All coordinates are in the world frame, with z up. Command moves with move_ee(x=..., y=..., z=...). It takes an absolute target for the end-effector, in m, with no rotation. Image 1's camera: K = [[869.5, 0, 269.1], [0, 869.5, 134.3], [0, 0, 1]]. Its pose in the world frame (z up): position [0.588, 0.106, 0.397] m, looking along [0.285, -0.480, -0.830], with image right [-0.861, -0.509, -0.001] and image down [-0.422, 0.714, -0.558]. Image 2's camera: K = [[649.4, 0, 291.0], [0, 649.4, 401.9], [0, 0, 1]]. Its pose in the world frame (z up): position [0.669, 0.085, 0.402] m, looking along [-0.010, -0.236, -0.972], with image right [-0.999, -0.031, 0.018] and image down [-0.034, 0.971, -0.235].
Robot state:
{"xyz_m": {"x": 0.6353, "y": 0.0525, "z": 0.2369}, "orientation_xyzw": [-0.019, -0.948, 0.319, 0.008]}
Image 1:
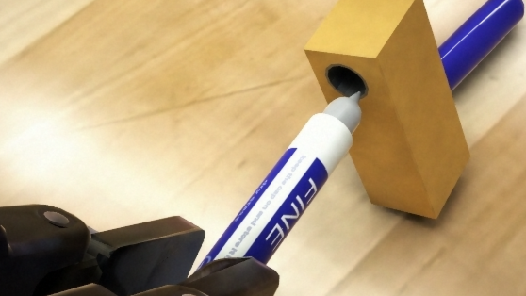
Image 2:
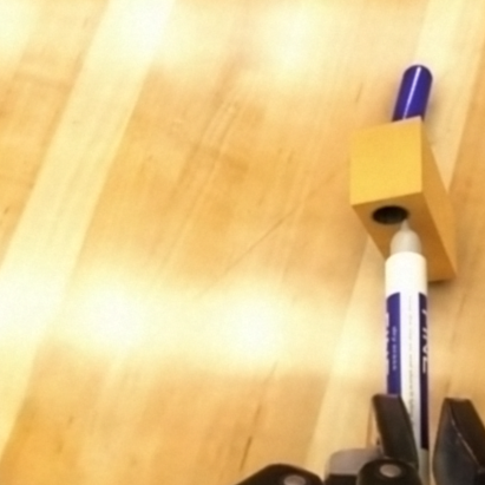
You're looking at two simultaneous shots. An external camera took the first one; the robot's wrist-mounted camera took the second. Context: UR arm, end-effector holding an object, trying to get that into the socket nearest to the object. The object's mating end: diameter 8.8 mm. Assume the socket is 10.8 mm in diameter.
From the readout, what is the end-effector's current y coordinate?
0.0525 m

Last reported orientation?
[-0.019, -0.948, 0.319, 0.008]
